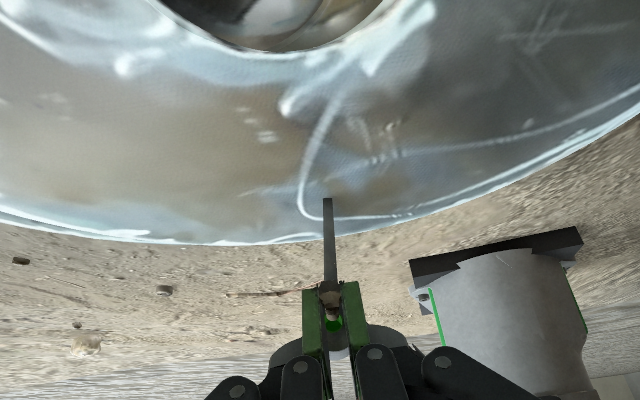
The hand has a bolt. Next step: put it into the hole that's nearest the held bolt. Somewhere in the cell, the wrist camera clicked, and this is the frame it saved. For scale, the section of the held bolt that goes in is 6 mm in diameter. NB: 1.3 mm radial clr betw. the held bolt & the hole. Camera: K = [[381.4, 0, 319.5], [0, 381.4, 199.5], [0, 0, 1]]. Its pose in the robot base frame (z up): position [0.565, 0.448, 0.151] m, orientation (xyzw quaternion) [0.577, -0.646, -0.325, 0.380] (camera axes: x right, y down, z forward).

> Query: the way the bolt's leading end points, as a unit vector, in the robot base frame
[-0.99, -0.01, 0.14]
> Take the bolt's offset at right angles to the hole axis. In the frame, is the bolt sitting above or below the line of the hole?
Above
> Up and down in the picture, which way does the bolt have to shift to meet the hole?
Down
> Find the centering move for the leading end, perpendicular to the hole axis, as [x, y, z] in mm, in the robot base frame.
[0.0, 0.4, 2.3]
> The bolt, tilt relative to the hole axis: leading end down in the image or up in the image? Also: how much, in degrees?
down, 8°
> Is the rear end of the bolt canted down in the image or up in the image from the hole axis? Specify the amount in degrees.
up, 8°
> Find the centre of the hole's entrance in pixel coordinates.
[332, 321]
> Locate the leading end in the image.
[332, 314]
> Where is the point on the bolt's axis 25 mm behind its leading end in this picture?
[329, 291]
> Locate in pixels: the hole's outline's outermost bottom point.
[332, 331]
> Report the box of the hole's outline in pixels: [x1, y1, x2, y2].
[323, 312, 341, 331]
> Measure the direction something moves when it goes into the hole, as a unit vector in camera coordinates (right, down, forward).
[0.05, 0.50, 0.87]
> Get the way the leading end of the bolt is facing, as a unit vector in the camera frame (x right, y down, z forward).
[0.07, 0.62, 0.78]
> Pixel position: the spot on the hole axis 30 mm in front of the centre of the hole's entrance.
[331, 304]
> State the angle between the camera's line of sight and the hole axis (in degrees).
12°
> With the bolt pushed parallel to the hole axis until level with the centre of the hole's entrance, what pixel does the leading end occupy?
[332, 316]
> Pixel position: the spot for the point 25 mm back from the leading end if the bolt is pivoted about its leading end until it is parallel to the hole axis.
[331, 299]
